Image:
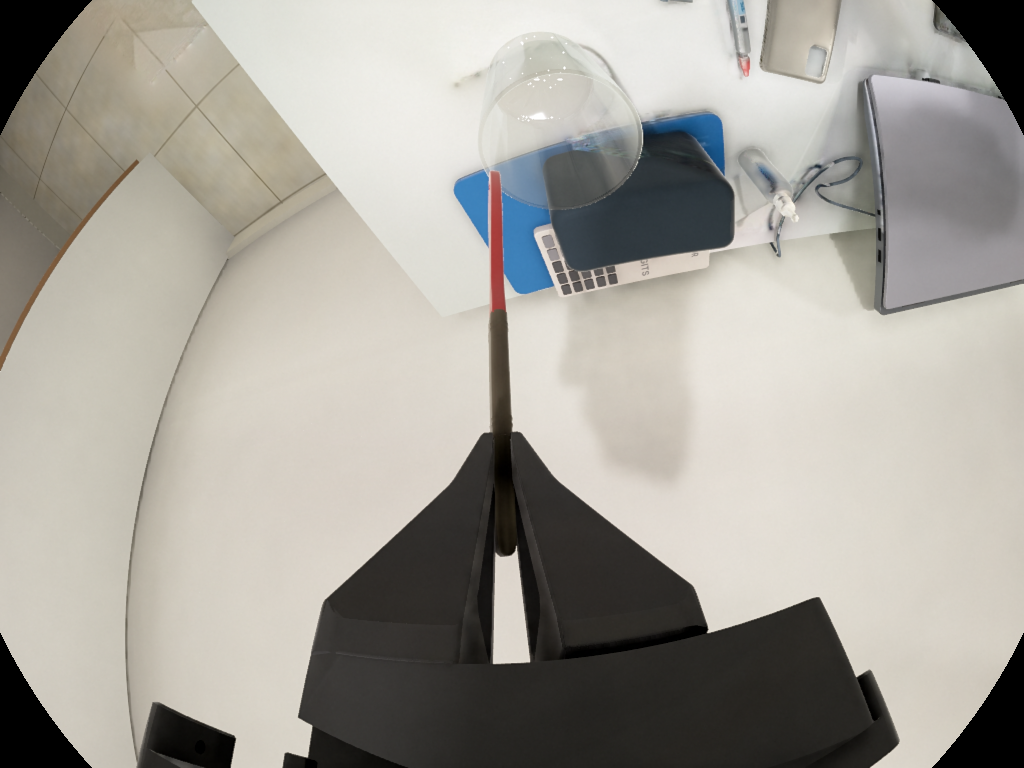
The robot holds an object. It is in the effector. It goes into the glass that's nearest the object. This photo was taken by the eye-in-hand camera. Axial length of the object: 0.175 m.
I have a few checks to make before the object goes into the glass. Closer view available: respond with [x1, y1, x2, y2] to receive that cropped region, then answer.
[290, 0, 700, 410]
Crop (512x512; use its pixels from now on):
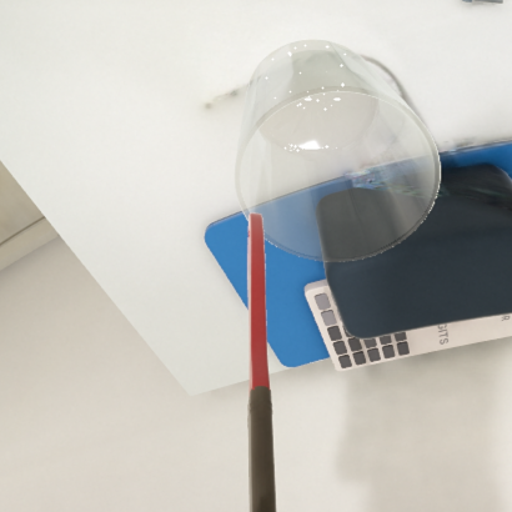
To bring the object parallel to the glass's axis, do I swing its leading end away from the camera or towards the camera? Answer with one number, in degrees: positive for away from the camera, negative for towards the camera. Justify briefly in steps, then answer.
Leading end at [255, 215]
50 mm back along its center line: [256, 292]
If it were straight, that would be at [254, 287]
The difference has a component of 4.7 px away from the camera
At about 2.27 px/mm, that's 4.7 / 2.27 = 2.1 mm
Its back end leans asin(2.1 / 50) = 2° that way, so its leading end points towards the camera
Answer: 2
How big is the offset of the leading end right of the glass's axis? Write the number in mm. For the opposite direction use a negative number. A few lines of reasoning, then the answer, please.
Leading end at [255, 215], glass at [339, 182]
Gap along the axis ≈ 1.1 mm
Pushed straight in, it lands at [255, 214]
Its miss has a component of 88.1 px left
Scale that way ≈ 2.48 px/mm
Offset = 88.1 / 2.48 = 35.5 mm
Answer: -35.5
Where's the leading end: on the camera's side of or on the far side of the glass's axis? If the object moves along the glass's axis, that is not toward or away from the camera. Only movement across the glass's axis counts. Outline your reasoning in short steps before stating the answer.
Leading end at [255, 215], glass at [339, 182]
Gap along the axis ≈ 1.1 mm
Pushed straight in, it lands at [255, 214]
Its miss has a component of 22.7 px away from the camera
Scale that way ≈ 2.08 px/mm
Offset = 22.7 / 2.08 = 10.9 mm
Answer: Far side
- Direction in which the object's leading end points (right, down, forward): [-0.04, -0.89, 0.45]
